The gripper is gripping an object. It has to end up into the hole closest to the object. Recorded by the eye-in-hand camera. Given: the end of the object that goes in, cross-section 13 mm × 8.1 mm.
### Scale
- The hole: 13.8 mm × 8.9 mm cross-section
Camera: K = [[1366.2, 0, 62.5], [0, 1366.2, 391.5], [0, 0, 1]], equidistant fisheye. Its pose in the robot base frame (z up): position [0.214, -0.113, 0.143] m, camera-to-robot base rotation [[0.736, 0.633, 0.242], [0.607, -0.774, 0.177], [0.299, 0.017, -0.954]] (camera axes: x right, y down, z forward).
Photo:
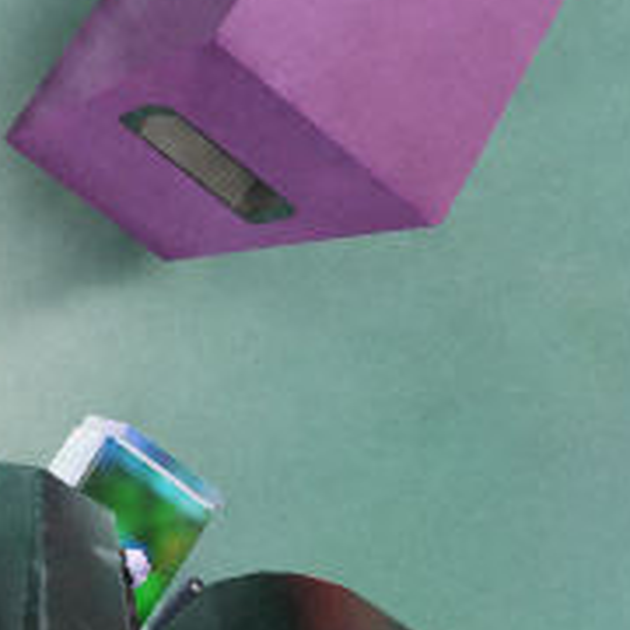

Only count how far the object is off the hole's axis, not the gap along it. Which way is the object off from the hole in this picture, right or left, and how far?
Right, 10 mm
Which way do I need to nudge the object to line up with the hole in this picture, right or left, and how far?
Left, 10 mm
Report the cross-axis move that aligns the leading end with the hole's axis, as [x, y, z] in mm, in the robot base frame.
[-9.5, -0.9, -1.9]
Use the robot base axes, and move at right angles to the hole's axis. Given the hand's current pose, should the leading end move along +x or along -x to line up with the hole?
-x
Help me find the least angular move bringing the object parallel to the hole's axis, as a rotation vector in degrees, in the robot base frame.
[0, 0, 1]
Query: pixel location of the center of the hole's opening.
(208, 165)
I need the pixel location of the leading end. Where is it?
(157, 455)
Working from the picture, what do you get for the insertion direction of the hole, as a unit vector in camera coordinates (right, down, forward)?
[0.53, -0.83, 0.15]
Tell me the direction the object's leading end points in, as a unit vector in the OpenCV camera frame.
[0.54, -0.83, 0.15]
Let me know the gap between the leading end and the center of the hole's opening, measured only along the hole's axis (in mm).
24 mm
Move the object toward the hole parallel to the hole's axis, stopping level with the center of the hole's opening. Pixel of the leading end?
(298, 226)
